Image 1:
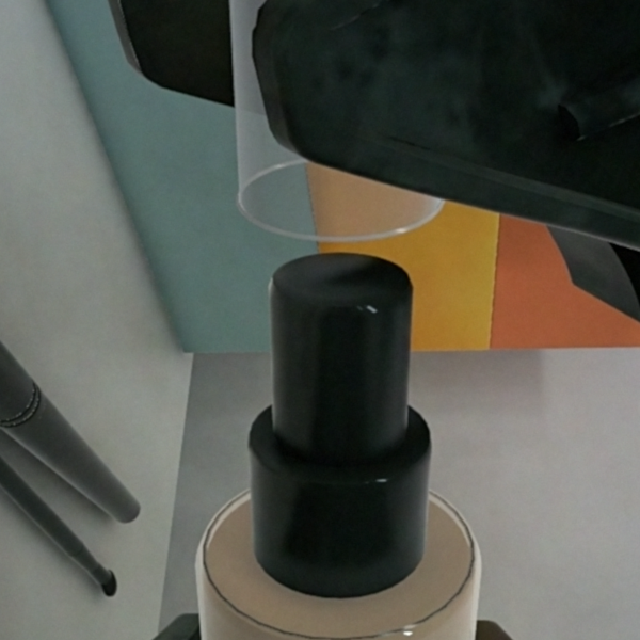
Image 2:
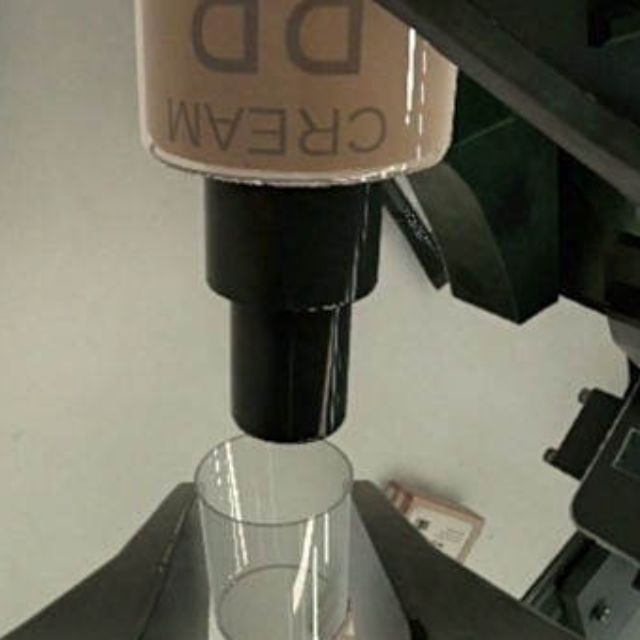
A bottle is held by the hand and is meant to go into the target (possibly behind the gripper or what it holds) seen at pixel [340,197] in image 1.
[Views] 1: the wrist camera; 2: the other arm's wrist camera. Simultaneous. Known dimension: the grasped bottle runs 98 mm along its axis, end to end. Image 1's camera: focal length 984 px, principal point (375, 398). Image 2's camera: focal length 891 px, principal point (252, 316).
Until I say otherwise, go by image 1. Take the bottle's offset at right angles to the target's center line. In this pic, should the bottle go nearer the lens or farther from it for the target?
Farther
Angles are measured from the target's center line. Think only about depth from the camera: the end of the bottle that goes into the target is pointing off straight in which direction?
Away from the camera
